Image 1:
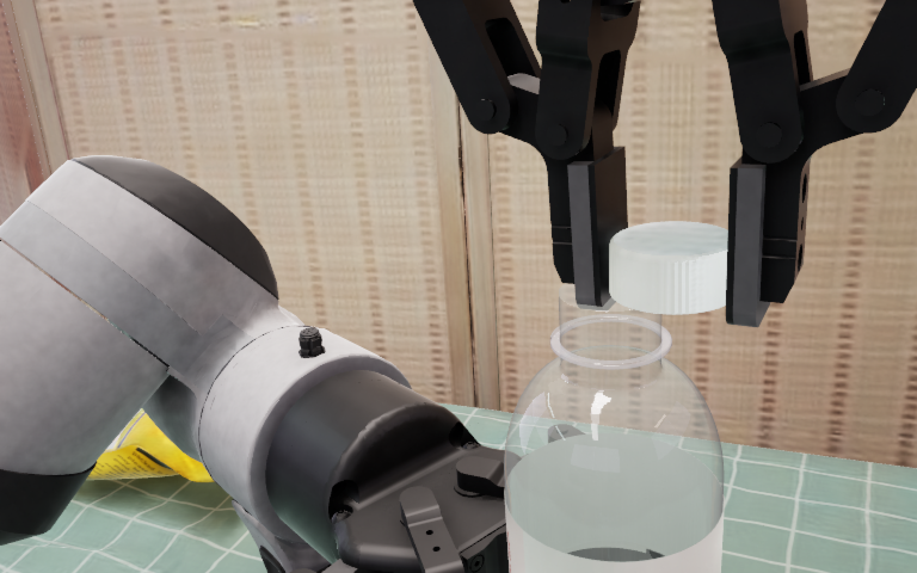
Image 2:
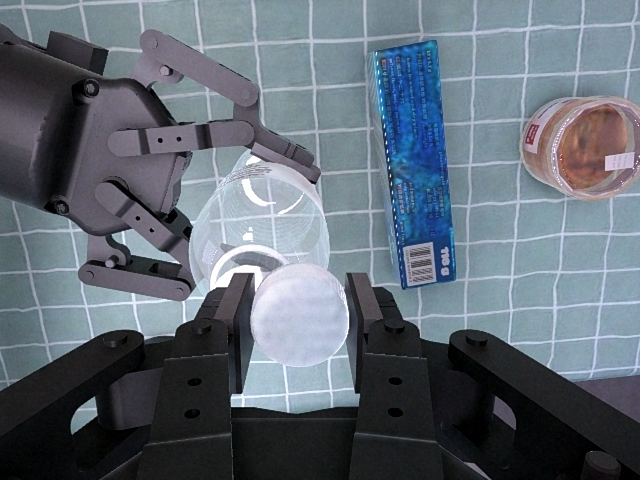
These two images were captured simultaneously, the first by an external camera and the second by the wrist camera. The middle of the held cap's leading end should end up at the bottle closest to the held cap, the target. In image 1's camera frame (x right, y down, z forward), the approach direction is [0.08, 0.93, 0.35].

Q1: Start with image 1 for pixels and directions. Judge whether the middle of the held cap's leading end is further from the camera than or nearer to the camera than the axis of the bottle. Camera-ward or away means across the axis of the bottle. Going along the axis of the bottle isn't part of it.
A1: nearer

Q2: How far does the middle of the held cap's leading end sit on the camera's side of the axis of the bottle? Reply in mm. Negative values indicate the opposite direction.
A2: 5.3

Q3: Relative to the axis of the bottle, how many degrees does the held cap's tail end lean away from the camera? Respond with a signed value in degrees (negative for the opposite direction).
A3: 1

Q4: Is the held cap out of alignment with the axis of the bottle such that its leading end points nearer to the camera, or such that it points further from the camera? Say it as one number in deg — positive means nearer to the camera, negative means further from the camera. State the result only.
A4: 1

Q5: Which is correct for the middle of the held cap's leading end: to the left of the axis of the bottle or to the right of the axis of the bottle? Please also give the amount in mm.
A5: right, 15.3 mm

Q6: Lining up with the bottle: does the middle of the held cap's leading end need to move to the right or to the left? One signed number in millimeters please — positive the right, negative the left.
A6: -15.3

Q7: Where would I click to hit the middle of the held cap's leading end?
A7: [672, 291]

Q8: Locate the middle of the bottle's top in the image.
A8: [609, 290]

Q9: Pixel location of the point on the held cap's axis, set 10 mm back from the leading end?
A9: [673, 252]

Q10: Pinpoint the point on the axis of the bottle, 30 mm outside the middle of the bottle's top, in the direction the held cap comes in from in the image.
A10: [608, 175]

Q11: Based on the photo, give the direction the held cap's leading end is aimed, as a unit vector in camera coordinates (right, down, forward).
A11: [0.08, 0.94, 0.34]

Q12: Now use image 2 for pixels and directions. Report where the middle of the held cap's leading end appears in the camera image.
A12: [300, 305]

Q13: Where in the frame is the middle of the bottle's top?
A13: [250, 302]

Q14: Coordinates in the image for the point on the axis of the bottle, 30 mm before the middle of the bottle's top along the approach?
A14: [240, 349]

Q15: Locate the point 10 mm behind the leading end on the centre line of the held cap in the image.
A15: [300, 319]

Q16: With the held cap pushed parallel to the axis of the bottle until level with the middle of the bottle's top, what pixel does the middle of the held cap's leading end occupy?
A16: [300, 303]

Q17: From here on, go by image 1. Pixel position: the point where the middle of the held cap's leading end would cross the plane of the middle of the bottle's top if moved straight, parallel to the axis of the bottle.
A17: [672, 298]
